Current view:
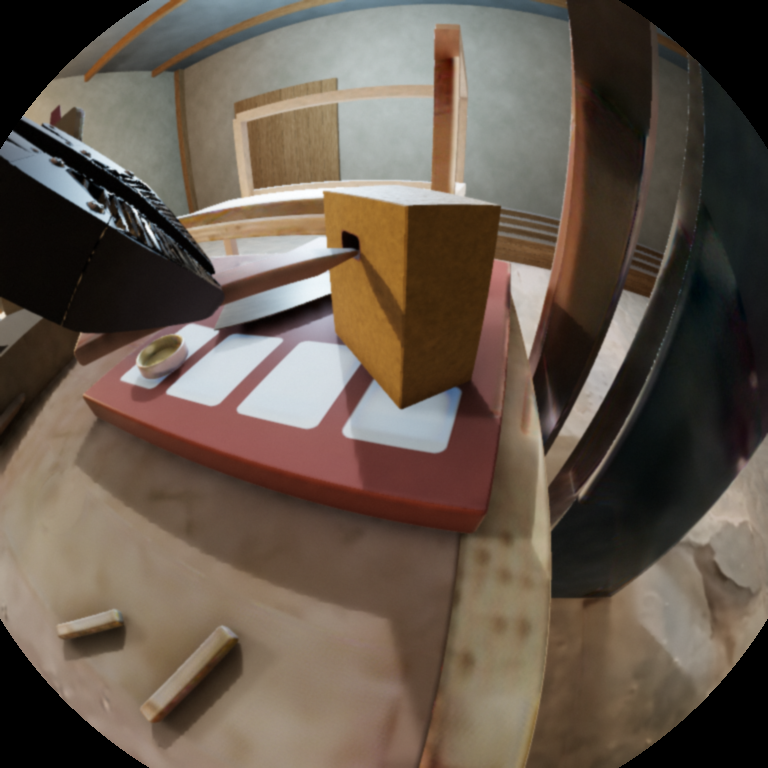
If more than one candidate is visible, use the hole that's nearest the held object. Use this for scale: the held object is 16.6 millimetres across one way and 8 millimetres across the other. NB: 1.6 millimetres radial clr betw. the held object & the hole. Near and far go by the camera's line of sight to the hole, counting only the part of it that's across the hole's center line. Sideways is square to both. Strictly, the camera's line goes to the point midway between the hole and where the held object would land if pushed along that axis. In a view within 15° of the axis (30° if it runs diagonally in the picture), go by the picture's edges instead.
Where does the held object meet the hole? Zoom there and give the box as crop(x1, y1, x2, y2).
crop(230, 190, 440, 400)
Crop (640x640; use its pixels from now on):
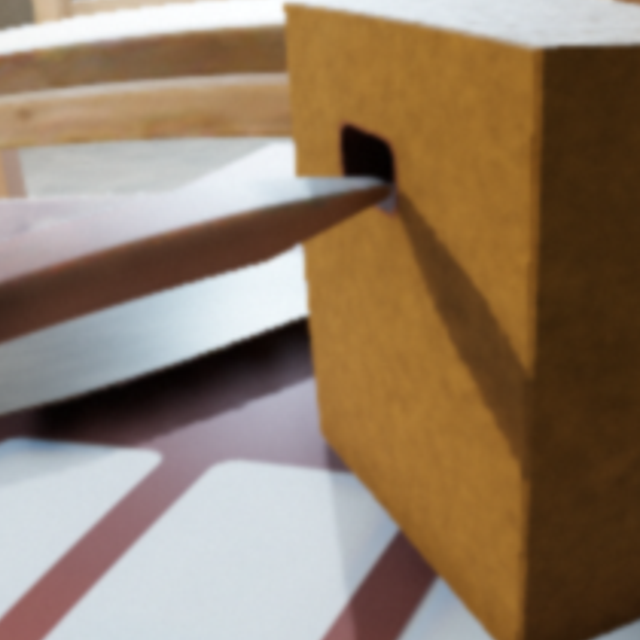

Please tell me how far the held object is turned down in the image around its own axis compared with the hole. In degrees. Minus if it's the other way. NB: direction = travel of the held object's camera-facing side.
5

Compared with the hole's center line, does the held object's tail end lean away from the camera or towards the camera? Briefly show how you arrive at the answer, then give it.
If it were straight, the held object would be seen about 67° from end-on
It's seen about 62° from end-on
Its tail end leans 67 - 62 = 5° towards the camera, so its leading end points away from the camera
So: towards

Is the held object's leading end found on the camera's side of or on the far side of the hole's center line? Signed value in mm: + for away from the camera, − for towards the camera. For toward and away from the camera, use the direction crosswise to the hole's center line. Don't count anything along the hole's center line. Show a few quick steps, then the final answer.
Leading end at (388,186), hole at (366,166)
Gap along the axis ≈ 0.6 mm
Pushed straight in, it lands at (392,186)
Its miss has a component of 21.8 px towards the camera
Scale that way ≈ 2.67 px/mm
Offset = 21.8 / 2.67 = 8.2 mm
So: -8.2

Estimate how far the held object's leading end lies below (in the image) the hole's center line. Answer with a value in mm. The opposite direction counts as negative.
3.5

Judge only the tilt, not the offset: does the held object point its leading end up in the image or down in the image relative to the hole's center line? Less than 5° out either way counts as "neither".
neither

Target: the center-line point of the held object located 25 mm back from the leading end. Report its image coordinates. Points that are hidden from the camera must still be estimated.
(223,224)

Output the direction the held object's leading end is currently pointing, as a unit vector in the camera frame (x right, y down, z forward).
[0.83, -0.37, 0.42]

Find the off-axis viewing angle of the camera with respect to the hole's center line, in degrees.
68

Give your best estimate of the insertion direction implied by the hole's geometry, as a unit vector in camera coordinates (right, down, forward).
[0.87, -0.32, 0.37]
